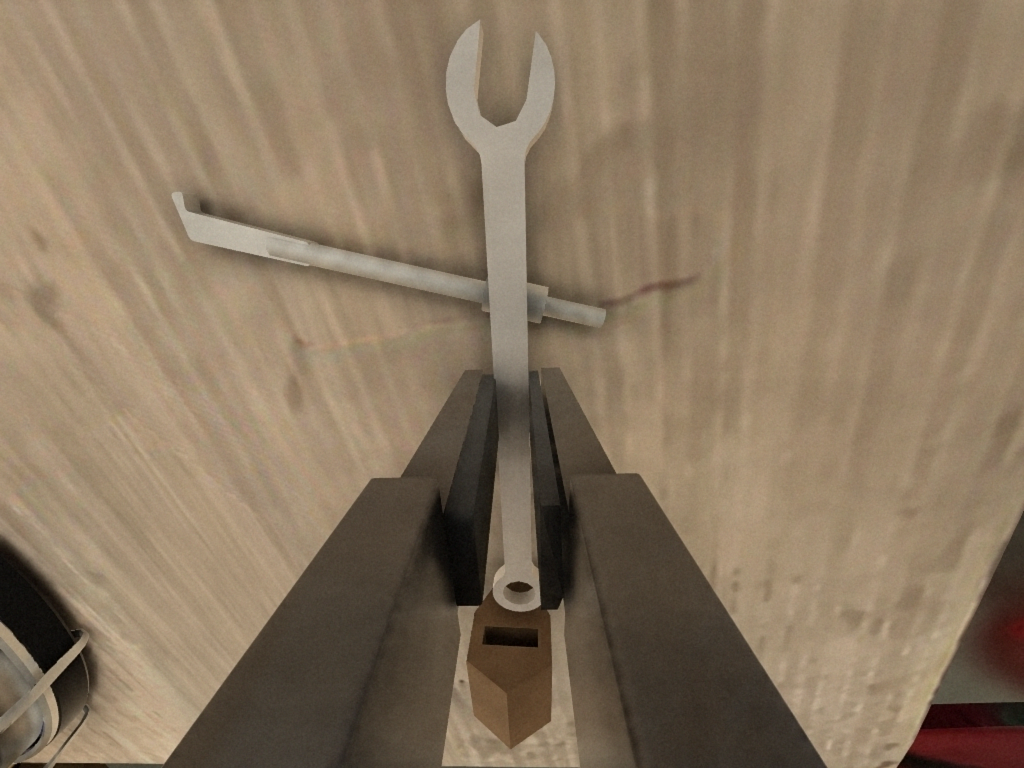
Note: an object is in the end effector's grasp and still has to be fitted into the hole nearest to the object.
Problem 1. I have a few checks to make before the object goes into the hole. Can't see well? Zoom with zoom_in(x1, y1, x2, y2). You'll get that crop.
zoom_in(390, 430, 630, 670)
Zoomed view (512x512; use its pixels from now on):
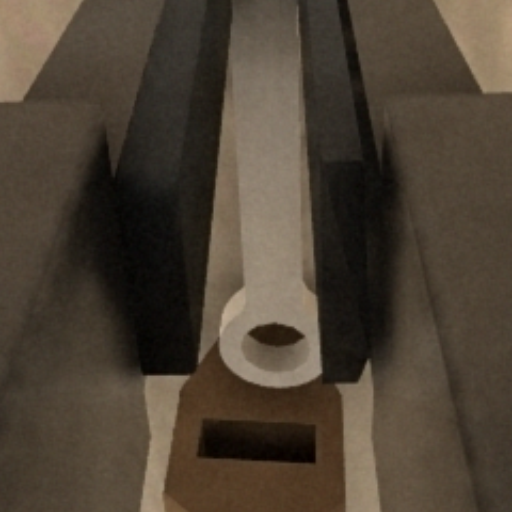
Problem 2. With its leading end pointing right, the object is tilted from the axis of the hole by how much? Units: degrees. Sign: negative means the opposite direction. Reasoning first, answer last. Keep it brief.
Leading end at [277, 374]
50 mm back along its center line: [263, 60]
If it were straight, that would be at [266, 68]
The difference has a component of 1.9 px left
At about 9.1 px/mm, that's 1.9 / 9.1 = 0.2 mm
Its tail end leans asin(0.2 / 50) = 0° that way
Answer: 0
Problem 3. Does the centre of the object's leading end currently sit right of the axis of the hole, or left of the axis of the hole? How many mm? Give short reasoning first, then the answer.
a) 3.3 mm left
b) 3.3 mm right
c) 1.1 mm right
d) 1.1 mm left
Leading end at [277, 374], hole at [257, 440]
Gap along the axis ≈ 10.9 mm
Pushed straight in, it lands at [279, 425]
Its miss has a component of 23.3 px right
Scale that way ≈ 7.11 px/mm
Offset = 23.3 / 7.11 = 3.3 mm
Answer: b
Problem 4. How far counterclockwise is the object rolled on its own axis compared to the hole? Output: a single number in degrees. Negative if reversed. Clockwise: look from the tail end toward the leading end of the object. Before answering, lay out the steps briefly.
Across its leading end, its midline runs from [245, 373] to [310, 375]
Matched to the hole, that would run from [245, 372] to [310, 375]
So it's rolled about 1° counterclockwise
Answer: 1
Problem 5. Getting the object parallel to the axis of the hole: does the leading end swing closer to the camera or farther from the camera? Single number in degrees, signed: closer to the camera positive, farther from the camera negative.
-2
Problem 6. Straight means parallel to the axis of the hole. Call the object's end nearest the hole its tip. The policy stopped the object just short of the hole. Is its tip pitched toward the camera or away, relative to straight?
Its tip is pitched toward the camera.
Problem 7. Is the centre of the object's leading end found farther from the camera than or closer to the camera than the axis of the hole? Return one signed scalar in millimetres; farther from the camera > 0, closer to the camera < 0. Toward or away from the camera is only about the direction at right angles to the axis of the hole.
1.8
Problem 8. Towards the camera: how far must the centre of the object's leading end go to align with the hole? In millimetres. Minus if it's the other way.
1.8
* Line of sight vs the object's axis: 35°
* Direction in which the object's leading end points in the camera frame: [0.04, 0.93, 0.36]
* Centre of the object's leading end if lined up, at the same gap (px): [254, 389]
